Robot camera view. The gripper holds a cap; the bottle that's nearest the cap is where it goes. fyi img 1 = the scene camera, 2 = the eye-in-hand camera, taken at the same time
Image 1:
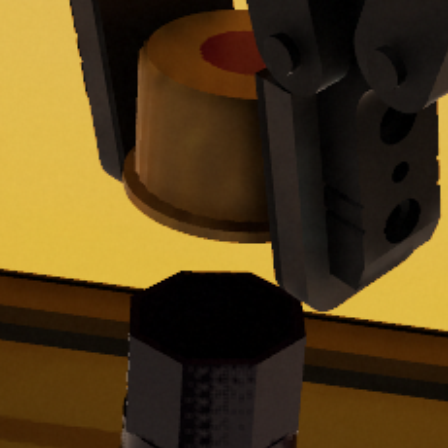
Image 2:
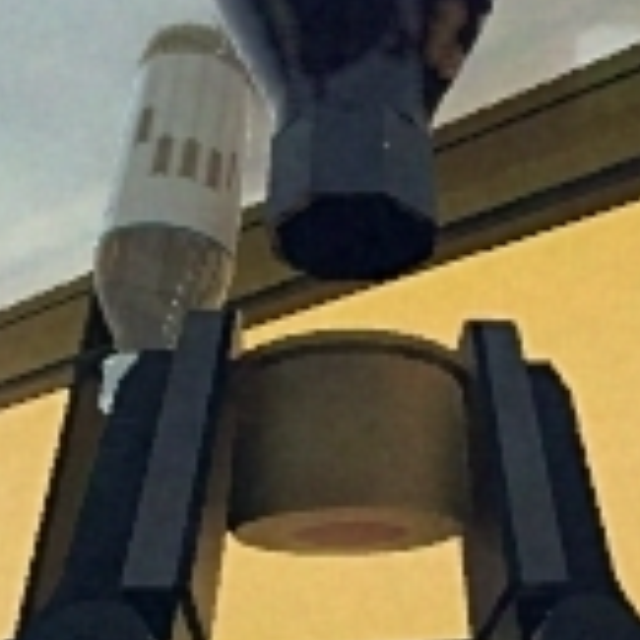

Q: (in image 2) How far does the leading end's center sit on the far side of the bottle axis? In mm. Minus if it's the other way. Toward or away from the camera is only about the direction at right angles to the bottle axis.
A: 3.5

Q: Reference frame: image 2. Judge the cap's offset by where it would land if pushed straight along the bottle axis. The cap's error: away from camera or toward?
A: Away from the camera.

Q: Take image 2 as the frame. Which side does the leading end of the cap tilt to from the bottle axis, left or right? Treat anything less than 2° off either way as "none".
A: none

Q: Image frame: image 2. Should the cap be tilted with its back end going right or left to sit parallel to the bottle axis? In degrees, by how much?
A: 0°

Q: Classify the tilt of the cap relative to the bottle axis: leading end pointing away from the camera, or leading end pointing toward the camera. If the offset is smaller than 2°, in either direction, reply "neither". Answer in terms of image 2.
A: neither
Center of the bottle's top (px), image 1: [218, 315]
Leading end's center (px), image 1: [244, 182]
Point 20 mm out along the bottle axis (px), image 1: [225, 192]
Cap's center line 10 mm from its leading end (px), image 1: [248, 118]
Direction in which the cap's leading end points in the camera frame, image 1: [-0.13, 0.89, 0.43]
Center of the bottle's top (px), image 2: [353, 242]
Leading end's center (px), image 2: [351, 381]
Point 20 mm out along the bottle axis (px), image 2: [351, 368]
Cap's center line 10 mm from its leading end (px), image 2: [351, 454]
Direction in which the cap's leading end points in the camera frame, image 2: [-0.04, -0.85, 0.53]
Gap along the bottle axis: 20.4 mm
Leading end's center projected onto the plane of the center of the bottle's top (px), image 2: [353, 255]
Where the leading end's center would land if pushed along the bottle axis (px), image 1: [236, 306]

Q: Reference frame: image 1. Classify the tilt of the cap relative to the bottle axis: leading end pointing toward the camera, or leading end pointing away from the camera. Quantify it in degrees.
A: 0°

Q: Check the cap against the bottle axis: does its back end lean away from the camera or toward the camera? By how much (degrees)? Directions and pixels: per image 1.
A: 0°

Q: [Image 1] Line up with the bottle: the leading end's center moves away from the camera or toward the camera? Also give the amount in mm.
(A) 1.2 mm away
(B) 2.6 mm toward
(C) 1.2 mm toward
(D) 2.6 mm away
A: B

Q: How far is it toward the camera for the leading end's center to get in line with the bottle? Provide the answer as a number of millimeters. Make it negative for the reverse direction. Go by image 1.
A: 2.6
